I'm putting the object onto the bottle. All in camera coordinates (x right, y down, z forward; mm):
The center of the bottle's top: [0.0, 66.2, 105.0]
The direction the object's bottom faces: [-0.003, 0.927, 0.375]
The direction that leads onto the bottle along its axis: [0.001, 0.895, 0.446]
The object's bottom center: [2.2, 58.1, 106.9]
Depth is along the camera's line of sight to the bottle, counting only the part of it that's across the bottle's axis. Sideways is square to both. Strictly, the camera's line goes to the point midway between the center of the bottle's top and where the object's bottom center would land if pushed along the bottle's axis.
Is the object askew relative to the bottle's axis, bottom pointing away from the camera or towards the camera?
Towards
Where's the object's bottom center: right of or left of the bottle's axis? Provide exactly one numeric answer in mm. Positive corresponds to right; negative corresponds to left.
2
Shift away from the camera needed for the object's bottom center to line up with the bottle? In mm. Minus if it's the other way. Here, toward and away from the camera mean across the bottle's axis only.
-5
